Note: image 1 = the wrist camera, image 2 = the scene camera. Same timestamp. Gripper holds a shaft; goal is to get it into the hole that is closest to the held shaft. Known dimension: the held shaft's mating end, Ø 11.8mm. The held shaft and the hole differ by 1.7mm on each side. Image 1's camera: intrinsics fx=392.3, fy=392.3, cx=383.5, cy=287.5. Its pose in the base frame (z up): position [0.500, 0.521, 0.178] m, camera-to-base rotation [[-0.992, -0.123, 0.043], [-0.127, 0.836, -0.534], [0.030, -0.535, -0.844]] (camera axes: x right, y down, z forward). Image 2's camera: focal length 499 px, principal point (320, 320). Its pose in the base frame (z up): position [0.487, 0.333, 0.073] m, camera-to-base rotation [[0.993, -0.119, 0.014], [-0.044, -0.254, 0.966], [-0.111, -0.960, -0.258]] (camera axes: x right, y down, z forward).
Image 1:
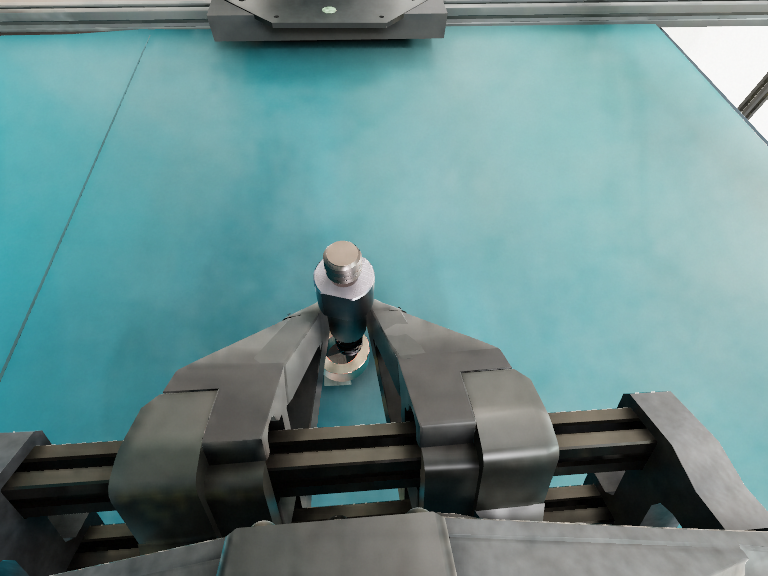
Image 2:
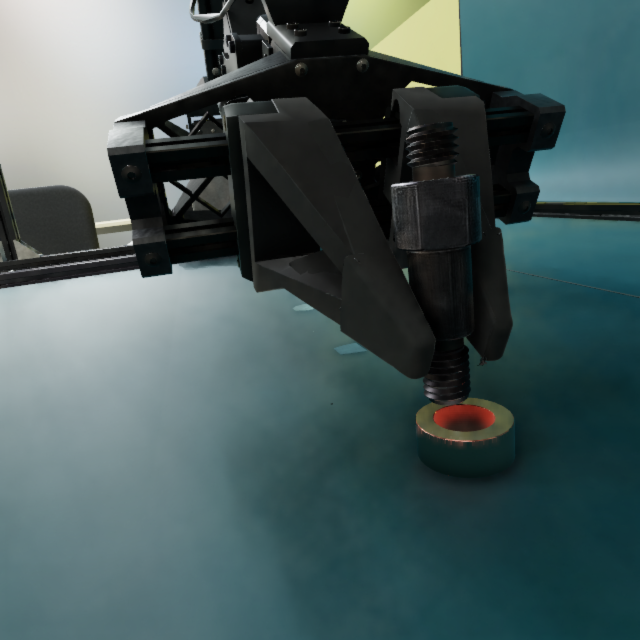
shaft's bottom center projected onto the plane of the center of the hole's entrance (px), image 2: (447, 417)
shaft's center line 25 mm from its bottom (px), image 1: (347, 318)
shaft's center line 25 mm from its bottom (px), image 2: (440, 304)
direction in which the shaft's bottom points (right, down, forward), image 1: [-0.04, 0.53, 0.84]
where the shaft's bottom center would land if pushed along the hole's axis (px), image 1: (350, 350)
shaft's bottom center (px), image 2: (446, 397)
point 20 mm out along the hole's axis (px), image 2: (460, 344)
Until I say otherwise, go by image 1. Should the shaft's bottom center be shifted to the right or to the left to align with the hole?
left
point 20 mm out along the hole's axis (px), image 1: (338, 328)
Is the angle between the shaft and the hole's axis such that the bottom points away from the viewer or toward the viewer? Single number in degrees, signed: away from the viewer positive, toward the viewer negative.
0.2
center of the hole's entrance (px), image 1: (341, 347)
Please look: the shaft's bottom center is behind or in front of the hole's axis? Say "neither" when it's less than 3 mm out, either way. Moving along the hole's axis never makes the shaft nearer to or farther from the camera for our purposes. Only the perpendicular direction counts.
neither
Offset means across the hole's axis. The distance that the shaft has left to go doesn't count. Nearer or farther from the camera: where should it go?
farther
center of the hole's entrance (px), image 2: (463, 417)
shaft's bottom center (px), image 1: (349, 345)
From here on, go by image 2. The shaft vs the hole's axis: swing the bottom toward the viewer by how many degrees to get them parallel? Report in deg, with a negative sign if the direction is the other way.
0.2
